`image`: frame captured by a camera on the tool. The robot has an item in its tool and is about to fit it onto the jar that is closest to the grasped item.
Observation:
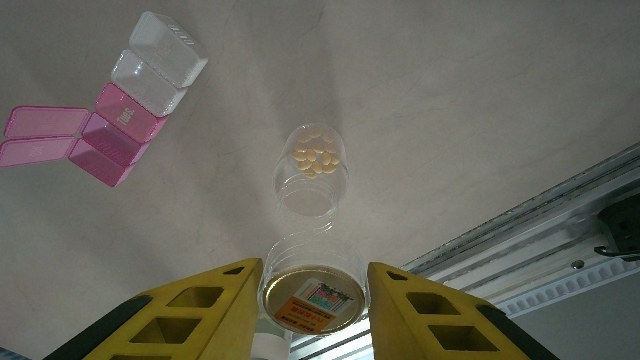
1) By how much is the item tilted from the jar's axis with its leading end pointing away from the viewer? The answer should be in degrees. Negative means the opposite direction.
2
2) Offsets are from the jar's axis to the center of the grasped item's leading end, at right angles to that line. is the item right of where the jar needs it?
yes
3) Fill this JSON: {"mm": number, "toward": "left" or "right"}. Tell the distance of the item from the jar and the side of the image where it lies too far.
{"mm": 6, "toward": "right"}
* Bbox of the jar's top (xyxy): [275, 187, 337, 238]
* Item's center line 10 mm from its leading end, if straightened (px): [314, 292]
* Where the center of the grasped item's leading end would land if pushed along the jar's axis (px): [318, 212]
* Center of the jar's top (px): [306, 214]
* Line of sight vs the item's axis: 47 degrees
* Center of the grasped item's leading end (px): [315, 269]
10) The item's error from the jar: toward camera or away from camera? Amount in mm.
Toward camera, 2 mm.
